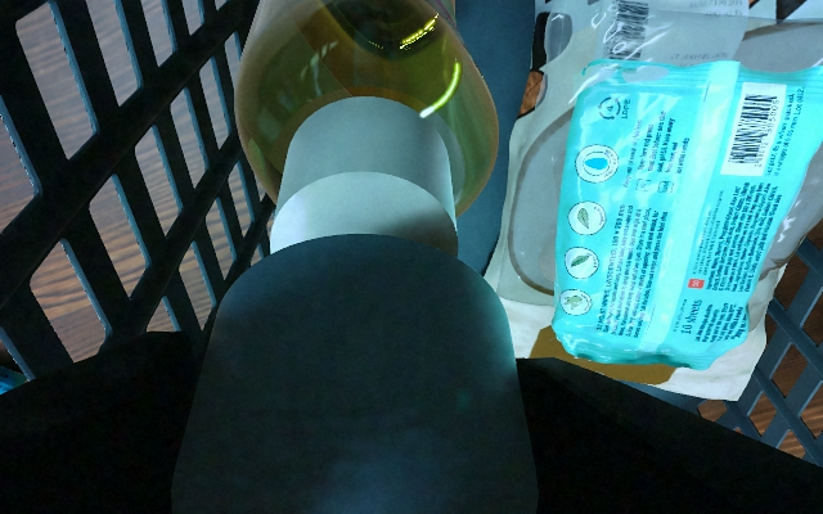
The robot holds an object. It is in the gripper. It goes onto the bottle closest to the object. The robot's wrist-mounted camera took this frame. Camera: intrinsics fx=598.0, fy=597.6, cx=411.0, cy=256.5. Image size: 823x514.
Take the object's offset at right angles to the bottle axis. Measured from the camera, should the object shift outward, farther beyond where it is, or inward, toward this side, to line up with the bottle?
Outward
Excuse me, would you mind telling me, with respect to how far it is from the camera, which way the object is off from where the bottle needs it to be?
Too near the camera
